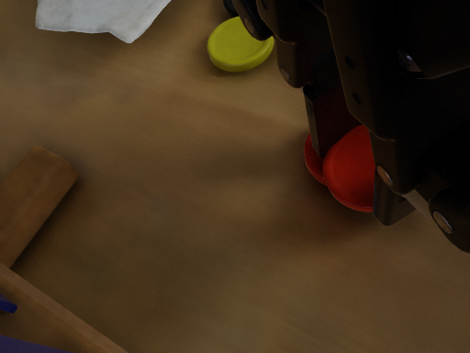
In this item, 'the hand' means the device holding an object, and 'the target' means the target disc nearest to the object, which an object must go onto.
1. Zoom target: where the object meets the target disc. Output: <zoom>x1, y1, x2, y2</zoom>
<zoom>200, 60, 470, 330</zoom>
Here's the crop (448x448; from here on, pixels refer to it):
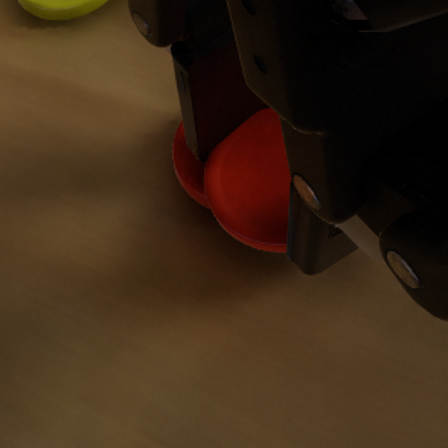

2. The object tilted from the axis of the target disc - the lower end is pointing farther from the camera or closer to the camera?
farther

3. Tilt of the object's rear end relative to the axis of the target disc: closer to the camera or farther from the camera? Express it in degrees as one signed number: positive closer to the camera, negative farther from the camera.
7

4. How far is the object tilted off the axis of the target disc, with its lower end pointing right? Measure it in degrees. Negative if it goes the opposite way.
8

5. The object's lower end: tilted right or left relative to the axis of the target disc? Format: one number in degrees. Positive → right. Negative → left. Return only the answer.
8

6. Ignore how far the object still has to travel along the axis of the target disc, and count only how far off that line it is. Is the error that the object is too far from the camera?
No

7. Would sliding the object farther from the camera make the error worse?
No
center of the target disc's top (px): (242, 144)
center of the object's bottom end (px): (282, 182)
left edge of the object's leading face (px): (208, 184)
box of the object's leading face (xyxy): [207, 116, 362, 253]
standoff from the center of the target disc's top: 0.31 cm
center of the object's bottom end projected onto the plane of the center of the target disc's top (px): (281, 189)
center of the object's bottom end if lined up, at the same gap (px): (241, 136)
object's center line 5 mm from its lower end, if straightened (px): (283, 171)
